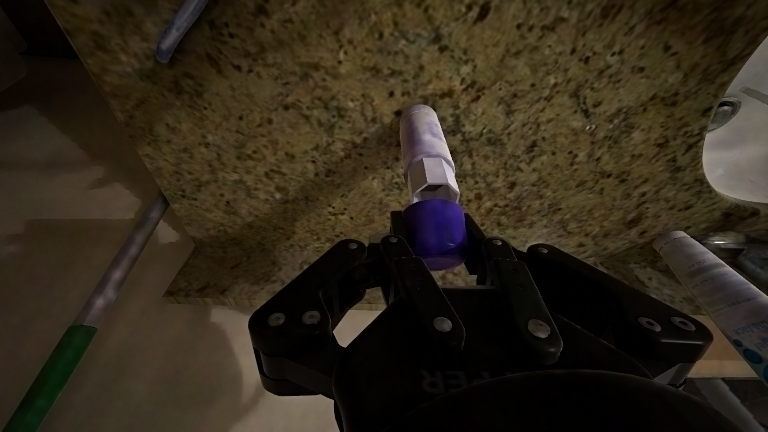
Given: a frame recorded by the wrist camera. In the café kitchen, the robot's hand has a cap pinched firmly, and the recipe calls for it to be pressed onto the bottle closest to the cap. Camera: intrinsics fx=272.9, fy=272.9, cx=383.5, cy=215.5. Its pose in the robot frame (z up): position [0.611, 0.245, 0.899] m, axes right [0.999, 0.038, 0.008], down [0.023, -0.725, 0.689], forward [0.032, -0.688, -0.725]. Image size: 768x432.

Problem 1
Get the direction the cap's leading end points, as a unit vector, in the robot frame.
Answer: [-0.01, 0.32, -0.95]

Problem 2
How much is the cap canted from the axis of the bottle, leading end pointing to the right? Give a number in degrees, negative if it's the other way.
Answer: 5

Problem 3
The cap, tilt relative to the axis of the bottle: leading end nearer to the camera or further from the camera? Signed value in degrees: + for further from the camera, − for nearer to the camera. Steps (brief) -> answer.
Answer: Leading end at (431,213)
30 mm back along its center line: (436,261)
If it were straight, that would be at (439,252)
The difference has a component of 10.6 px further from the camera
At about 1.15 px/mm, that's 10.6 / 1.15 = 9.2 mm
Its tail end leans asin(9.2 / 30) = 18° that way, so its leading end points nearer to the camera
Answer: -18

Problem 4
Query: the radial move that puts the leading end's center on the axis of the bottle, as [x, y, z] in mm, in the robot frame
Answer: [3.1, 1.1, 0.0]

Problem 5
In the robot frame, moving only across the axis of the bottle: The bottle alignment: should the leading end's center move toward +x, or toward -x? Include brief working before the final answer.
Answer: Move to the right ≈ 3.3 mm, along [0.95, 0.31, 0.00]
Move further from the camera ≈ 0.0 mm, along [0.31, -0.95, 0.00]
x: 3.3 × 0.95 + 0.0 × 0.31 = 3.1 mm
Answer: +x
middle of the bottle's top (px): (434,201)
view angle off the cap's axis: 62°
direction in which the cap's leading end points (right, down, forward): [0.00, -0.88, 0.47]
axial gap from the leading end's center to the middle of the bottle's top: 9.4 mm
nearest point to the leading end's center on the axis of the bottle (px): (437,212)
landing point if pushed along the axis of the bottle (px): (429,202)
